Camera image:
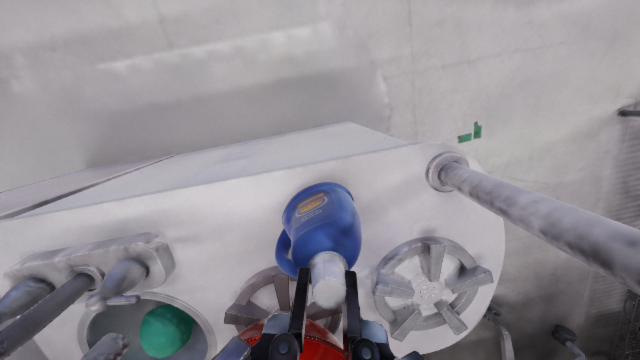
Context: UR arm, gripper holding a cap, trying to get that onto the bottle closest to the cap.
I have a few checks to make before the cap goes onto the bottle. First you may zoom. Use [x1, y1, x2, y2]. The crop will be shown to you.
[260, 230, 360, 330]
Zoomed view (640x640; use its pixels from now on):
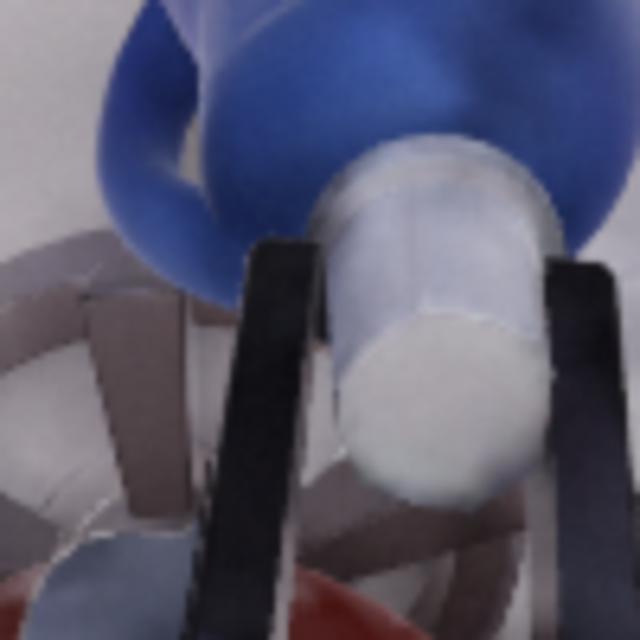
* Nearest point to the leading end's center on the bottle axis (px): [434, 249]
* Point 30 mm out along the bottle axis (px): [465, 468]
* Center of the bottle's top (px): [432, 231]
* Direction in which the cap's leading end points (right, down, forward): [-0.02, -0.19, 0.98]
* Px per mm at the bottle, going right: 9.8
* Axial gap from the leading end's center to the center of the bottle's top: 2.8 mm
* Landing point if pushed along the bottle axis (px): [430, 234]
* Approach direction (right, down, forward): [-0.06, -0.30, 0.95]
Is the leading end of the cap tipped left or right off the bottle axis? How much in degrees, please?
1.4° right
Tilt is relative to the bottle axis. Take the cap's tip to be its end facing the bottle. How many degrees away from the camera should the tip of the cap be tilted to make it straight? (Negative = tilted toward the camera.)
-6.4°
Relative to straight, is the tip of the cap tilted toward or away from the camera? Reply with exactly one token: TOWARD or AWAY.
AWAY
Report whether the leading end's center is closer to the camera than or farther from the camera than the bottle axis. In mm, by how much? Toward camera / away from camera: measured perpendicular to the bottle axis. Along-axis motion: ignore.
0.3 mm farther
